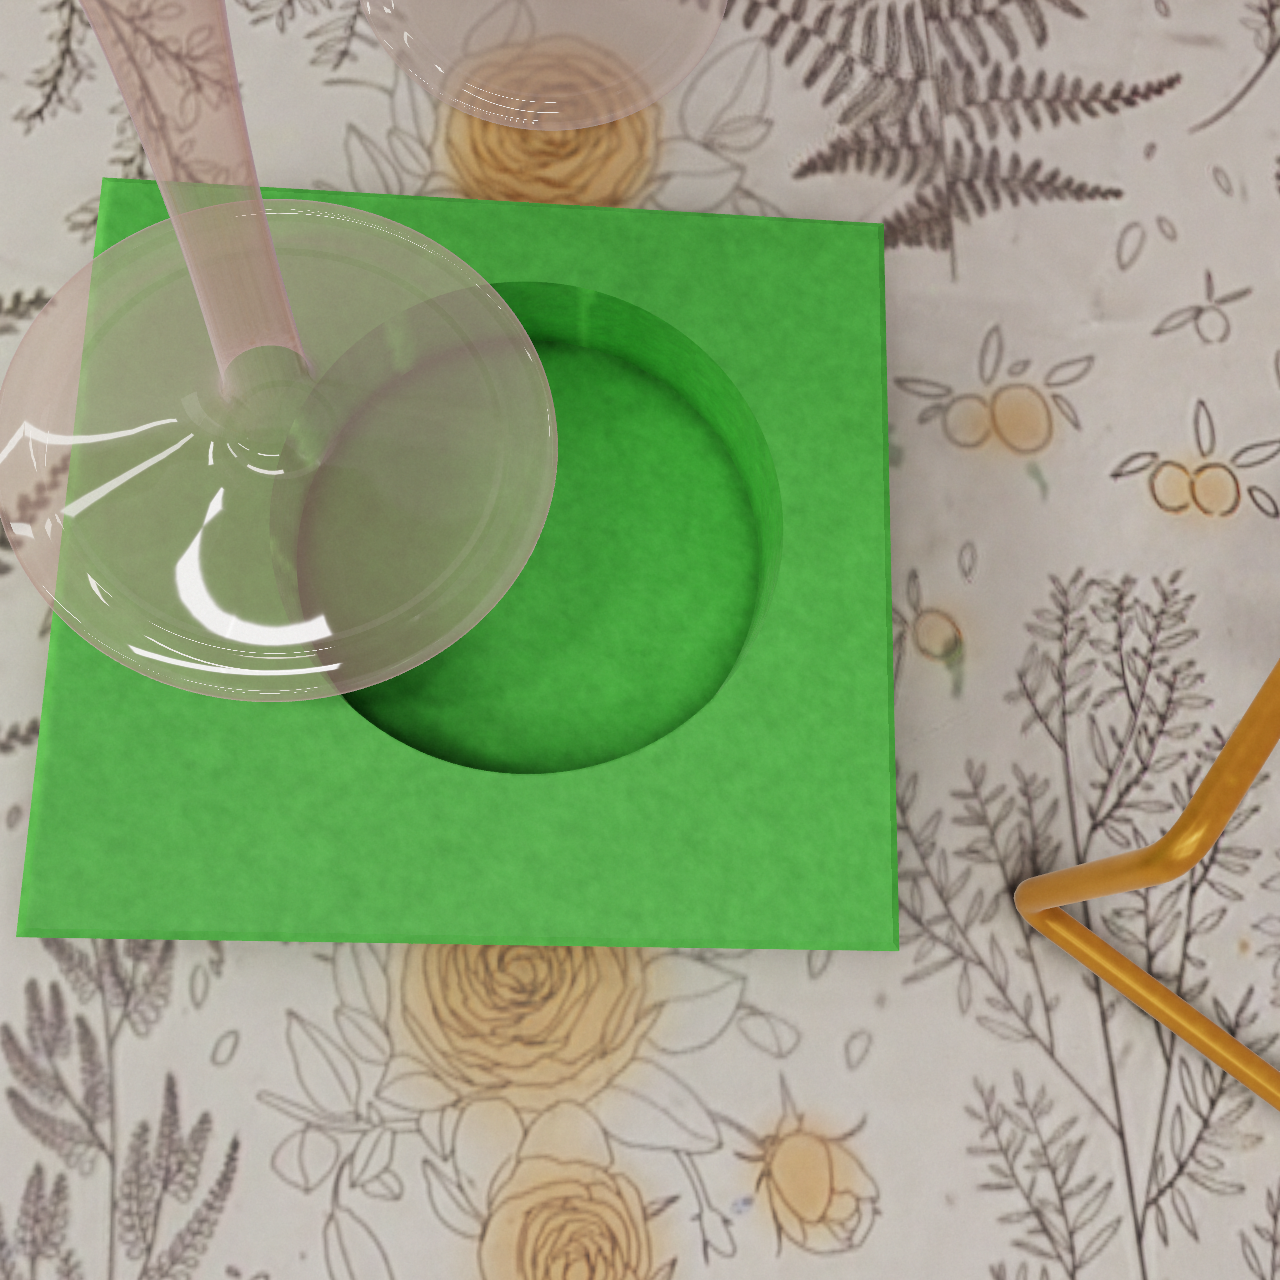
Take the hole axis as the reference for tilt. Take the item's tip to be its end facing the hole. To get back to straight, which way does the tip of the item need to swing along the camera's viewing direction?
Away from the camera
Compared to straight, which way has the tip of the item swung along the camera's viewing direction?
Toward the camera
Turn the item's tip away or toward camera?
away
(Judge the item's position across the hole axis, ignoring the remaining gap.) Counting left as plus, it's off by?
28.0 mm
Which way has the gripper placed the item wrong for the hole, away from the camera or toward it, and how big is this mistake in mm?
Away from the camera, 15.2 mm.
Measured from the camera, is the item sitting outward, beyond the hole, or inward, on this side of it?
Outward
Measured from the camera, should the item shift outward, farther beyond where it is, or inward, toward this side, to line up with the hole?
Inward
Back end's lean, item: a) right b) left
a
